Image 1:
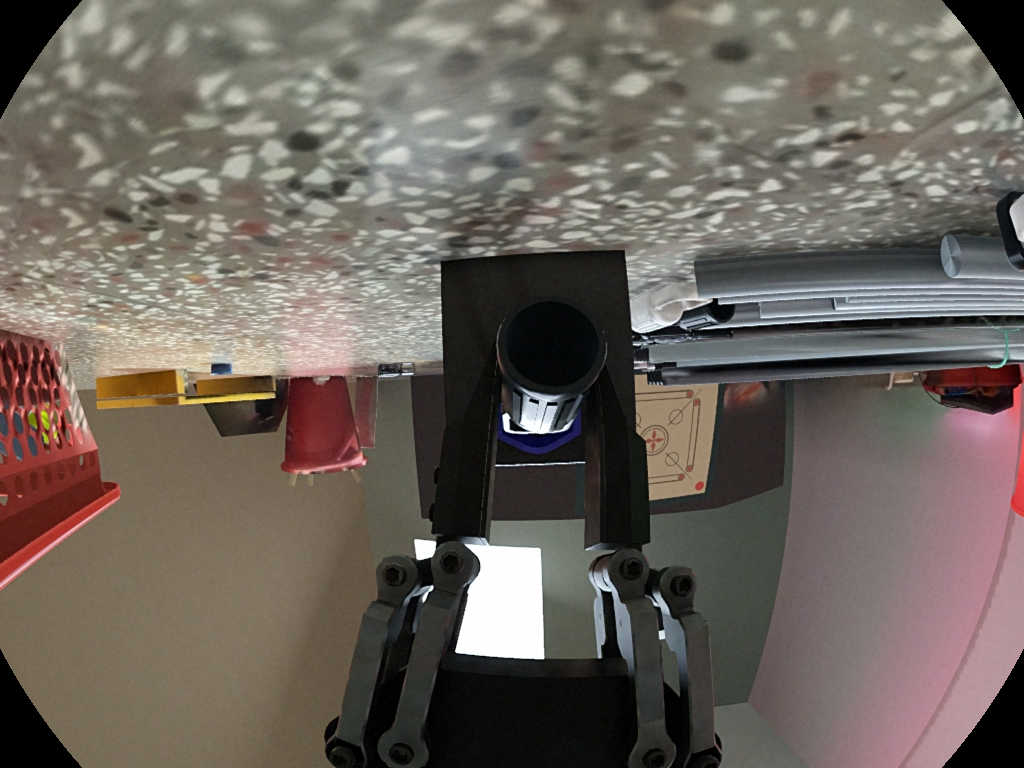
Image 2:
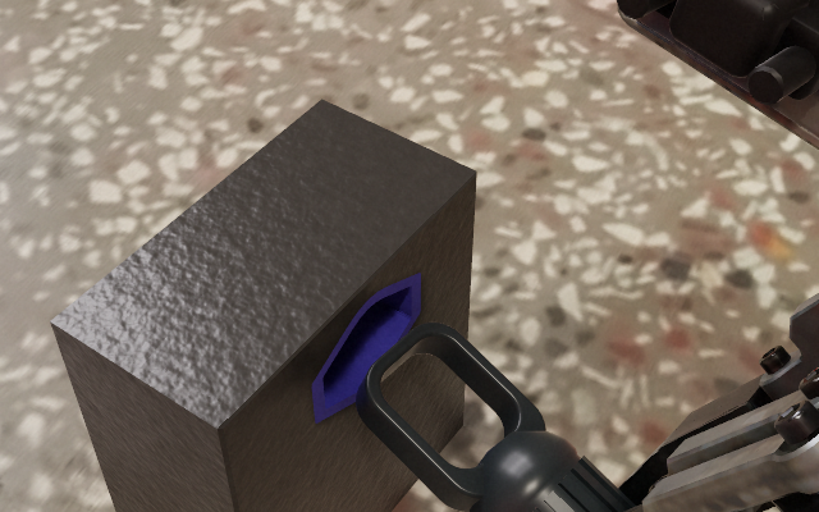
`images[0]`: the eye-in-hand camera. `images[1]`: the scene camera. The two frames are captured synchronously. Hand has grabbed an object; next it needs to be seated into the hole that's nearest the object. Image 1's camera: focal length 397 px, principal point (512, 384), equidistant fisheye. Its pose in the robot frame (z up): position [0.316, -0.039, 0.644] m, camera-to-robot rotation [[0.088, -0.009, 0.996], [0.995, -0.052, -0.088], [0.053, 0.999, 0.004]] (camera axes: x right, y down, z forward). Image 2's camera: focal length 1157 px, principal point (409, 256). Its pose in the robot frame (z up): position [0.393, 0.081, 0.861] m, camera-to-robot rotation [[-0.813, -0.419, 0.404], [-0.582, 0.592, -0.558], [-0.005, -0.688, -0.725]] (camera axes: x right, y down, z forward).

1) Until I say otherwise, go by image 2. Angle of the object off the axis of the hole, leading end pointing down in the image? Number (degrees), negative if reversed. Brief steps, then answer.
Leading end at (388, 353)
30 mm back along its center line: (487, 451)
If it were straight, that would be at (504, 419)
The difference has a component of 37.0 px down in the image
At about 4.75 px/mm, that's 37.0 / 4.75 = 7.8 mm
Its back end leans asin(7.8 / 30) = 15° that way, so its leading end points up in the image
Answer: -15
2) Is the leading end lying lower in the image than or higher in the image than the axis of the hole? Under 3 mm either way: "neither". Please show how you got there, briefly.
Leading end at (388, 353), hole at (369, 346)
Gap along the axis ≈ 4.8 mm
Pushed straight in, it lands at (371, 344)
Its miss has a component of 2.9 px up in the image
Scale that way ≈ 4.55 px/mm
Offset = 2.9 / 4.55 = 0.6 mm
Answer: neither
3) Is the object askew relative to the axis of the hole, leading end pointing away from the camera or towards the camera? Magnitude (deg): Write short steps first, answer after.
If it were straight, the object would be seen about 68° from end-on
It's seen about 82° from end-on
Its back end leans 82 - 68 = 14° away from the camera, so its leading end points towards the camera
Answer: Towards, 14 deg
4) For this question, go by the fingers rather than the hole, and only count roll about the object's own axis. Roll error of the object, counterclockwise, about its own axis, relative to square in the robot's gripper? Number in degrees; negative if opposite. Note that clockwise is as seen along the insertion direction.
+4
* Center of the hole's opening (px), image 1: (537, 420)
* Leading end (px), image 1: (535, 422)
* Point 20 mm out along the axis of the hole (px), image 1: (536, 425)
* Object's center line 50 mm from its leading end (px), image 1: (543, 384)
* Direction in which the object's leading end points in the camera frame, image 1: [0.01, 0.33, 0.94]
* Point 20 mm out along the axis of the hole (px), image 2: (444, 388)
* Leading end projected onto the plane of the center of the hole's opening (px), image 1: (536, 421)
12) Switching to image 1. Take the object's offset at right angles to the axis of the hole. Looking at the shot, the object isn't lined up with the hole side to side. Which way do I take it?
Right
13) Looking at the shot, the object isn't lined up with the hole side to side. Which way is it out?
Left
